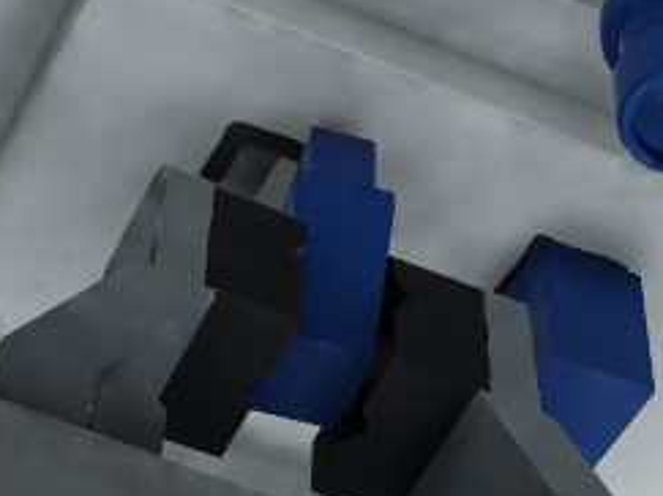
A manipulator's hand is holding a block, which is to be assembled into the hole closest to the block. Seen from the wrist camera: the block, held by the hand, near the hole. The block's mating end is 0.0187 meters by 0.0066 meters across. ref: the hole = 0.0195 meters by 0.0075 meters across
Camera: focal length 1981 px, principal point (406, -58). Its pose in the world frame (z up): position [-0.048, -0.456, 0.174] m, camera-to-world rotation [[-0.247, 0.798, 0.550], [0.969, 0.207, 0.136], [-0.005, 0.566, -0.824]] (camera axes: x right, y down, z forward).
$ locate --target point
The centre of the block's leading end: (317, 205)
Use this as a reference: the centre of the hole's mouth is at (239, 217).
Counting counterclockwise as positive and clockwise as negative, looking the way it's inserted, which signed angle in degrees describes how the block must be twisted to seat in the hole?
-9°
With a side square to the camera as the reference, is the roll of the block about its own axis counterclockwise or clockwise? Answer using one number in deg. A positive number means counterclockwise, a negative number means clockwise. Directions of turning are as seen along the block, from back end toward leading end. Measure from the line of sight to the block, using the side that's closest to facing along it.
-15
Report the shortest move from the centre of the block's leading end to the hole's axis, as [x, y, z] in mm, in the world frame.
[7.4, -6.9, 0.0]
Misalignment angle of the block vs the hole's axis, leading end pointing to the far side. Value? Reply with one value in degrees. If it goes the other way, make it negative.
+6
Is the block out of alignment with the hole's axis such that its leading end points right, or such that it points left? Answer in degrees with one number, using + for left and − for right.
0
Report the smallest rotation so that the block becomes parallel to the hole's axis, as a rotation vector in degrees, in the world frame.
[0, 6, 0]
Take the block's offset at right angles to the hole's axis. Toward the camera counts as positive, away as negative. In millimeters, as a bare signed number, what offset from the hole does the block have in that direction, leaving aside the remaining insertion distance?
6.3
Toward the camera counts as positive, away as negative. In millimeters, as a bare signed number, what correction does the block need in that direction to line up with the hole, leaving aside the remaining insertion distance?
-6.3
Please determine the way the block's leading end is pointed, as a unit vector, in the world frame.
[0.10, 0.01, -1.00]
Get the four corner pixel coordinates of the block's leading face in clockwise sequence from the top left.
(312, 124), (375, 141), (322, 281), (261, 267)
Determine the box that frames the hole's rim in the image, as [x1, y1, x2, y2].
[170, 141, 310, 288]
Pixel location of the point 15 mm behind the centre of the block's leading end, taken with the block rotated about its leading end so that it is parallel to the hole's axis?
(310, 310)
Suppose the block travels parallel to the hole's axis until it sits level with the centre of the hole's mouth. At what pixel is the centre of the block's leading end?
(319, 178)
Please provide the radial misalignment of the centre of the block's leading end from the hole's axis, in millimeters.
10.1
